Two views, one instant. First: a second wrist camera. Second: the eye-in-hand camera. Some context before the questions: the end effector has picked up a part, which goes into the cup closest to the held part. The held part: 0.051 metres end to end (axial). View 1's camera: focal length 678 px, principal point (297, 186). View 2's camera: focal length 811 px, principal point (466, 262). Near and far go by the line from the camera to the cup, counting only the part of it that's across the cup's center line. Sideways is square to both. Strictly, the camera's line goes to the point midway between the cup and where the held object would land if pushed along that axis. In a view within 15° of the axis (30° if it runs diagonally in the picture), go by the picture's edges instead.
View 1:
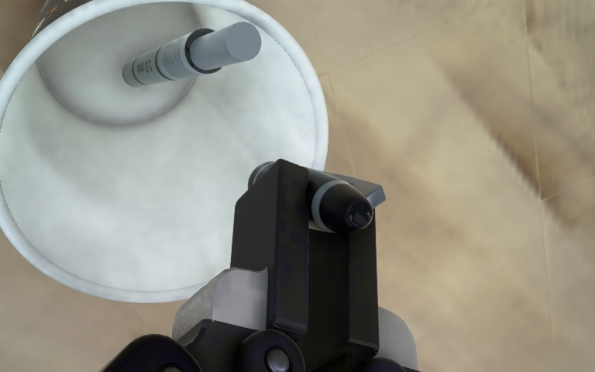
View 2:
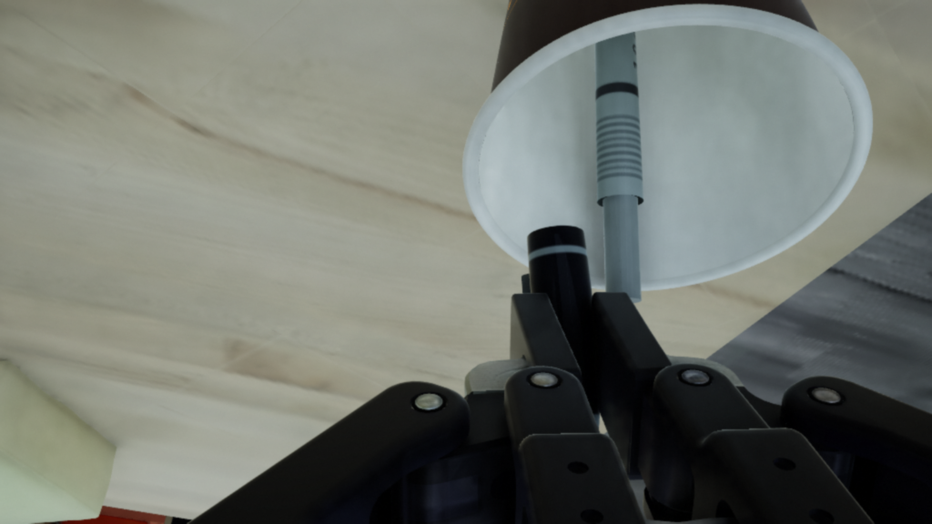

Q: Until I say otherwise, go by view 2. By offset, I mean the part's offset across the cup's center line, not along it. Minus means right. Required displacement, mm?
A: -24 mm
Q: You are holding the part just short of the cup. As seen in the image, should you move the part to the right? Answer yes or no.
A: Yes
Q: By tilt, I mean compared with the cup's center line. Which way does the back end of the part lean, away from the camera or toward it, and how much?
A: Away from the camera, 21 degrees.
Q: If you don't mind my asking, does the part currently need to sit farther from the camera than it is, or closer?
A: closer
